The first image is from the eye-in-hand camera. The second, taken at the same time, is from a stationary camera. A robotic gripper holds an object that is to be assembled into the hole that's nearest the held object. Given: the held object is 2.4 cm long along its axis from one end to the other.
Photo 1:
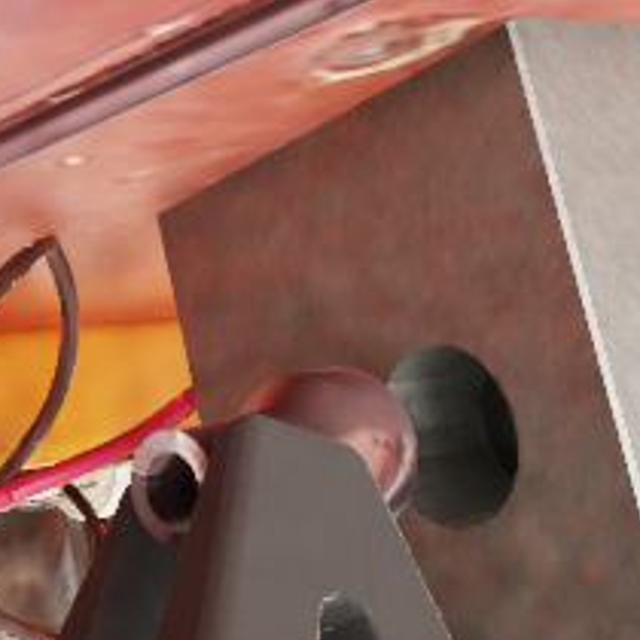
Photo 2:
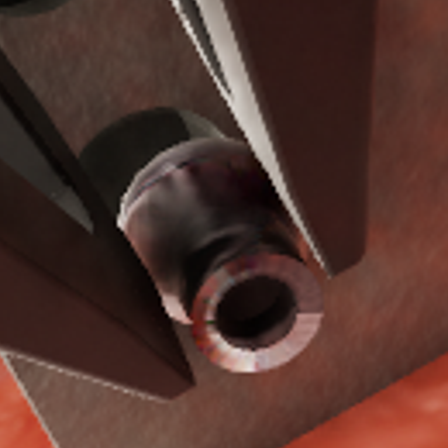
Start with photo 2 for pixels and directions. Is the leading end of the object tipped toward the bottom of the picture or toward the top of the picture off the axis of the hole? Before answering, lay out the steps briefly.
Leading end at [201, 215]
20 mm back along its center line: [241, 294]
If it were straight, that would be at [285, 274]
The difference has a component of 18.0 px toward the bottom of the picture
At about 12.23 px/mm, that's 18.0 / 12.23 = 1.5 mm
Its back end leans asin(1.5 / 20) = 4° that way, so its leading end points toward the top of the picture
Answer: Up
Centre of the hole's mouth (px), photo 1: [445, 437]
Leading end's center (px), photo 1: [358, 448]
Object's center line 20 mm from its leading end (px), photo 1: [211, 479]
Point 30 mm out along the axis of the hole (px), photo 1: [191, 489]
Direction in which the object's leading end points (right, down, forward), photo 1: [0.69, 0.01, 0.72]
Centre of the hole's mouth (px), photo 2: [153, 197]
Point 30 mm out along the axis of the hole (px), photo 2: [264, 280]
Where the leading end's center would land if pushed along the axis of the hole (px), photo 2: [171, 194]
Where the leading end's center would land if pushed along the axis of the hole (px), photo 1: [431, 433]

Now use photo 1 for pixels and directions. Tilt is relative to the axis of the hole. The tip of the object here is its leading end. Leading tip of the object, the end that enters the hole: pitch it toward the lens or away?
Toward the lens

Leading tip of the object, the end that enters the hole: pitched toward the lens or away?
Away
